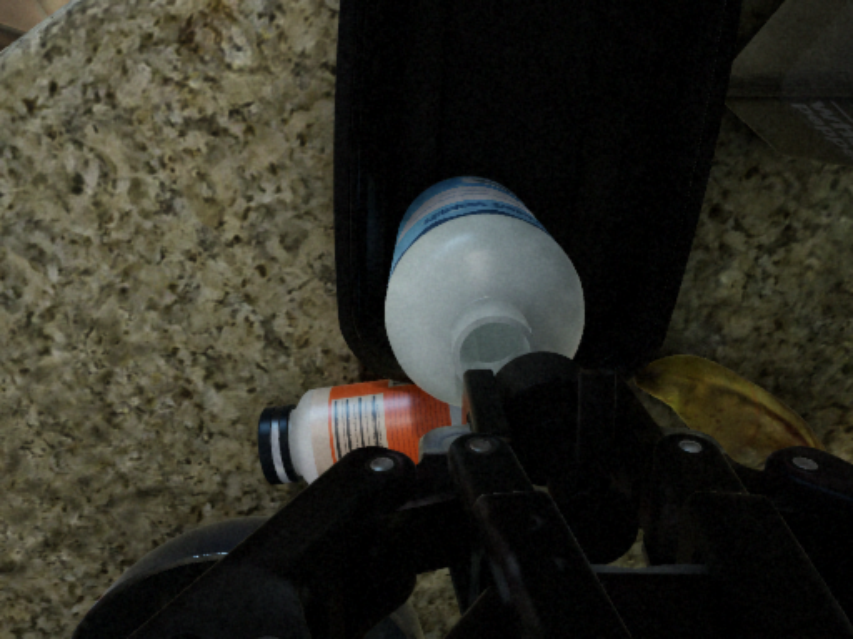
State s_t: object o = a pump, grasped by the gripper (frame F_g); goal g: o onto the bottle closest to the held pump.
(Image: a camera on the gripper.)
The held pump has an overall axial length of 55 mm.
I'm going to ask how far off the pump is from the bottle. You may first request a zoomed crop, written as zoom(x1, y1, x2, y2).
zoom(340, 220, 740, 620)
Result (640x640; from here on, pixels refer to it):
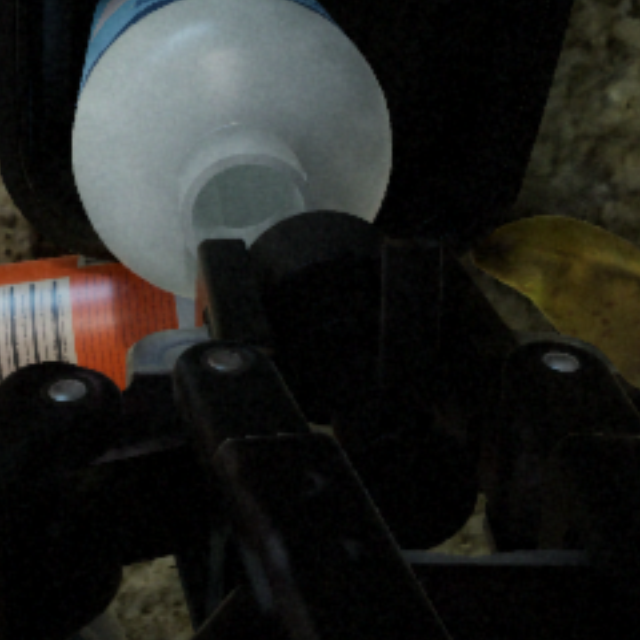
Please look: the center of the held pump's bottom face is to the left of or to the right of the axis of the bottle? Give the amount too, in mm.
7.4 mm right
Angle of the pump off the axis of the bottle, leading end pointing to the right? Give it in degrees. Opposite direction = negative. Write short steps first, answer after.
Leading end at (319, 289)
50 mm back along its center line: (397, 472)
If it were straight, that would be at (392, 477)
The difference has a component of 6.5 px to the right
At about 8.76 px/mm, that's 6.5 / 8.76 = 0.7 mm
Its rear end leans asin(0.7 / 50) = 1° that way, so its leading end points to the left
=> -1
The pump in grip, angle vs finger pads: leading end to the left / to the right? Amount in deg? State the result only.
0°
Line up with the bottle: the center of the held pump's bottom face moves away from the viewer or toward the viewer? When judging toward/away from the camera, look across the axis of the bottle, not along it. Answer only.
toward
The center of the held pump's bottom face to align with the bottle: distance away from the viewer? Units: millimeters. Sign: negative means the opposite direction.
-7.7
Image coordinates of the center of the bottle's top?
(248, 217)
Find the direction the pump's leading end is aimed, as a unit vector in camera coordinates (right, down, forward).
[-0.02, -0.30, 0.95]
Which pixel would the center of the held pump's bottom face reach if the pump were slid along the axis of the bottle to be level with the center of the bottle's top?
(301, 242)
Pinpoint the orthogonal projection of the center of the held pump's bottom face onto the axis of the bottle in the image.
(261, 262)
